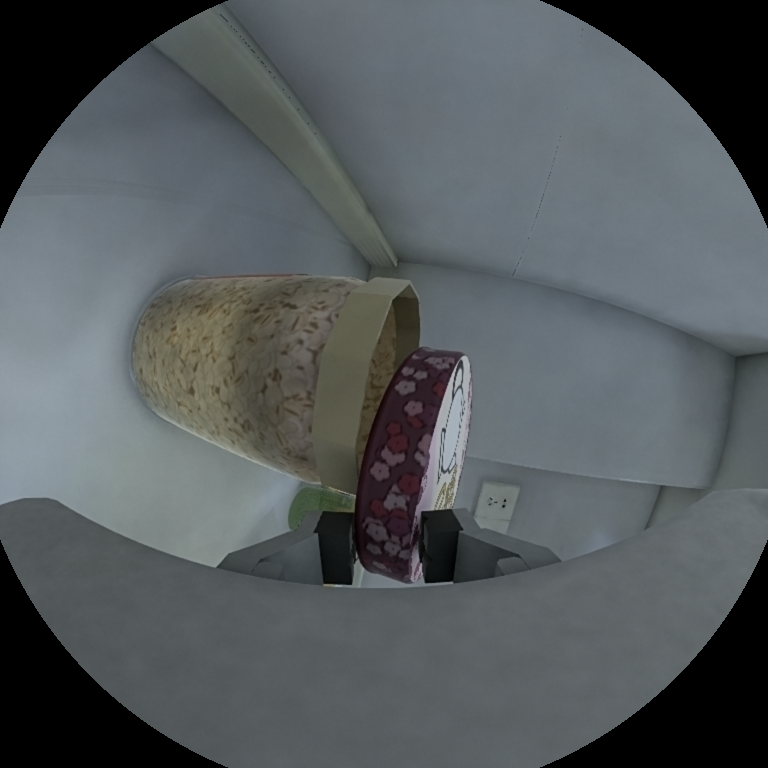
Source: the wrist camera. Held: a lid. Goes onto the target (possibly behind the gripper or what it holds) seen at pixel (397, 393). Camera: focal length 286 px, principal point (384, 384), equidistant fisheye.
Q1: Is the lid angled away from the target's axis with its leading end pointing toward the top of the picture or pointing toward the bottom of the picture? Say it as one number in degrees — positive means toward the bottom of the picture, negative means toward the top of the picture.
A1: 1
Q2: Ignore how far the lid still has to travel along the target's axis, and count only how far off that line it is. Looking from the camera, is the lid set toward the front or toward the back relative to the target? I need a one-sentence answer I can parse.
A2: It is set toward the back.
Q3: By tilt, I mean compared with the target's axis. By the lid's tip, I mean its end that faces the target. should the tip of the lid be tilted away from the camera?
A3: no
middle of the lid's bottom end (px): (410, 462)
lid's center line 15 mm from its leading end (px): (443, 469)
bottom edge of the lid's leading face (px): (387, 564)
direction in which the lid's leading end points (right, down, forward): [-0.90, -0.12, 0.41]
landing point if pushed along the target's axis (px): (387, 457)
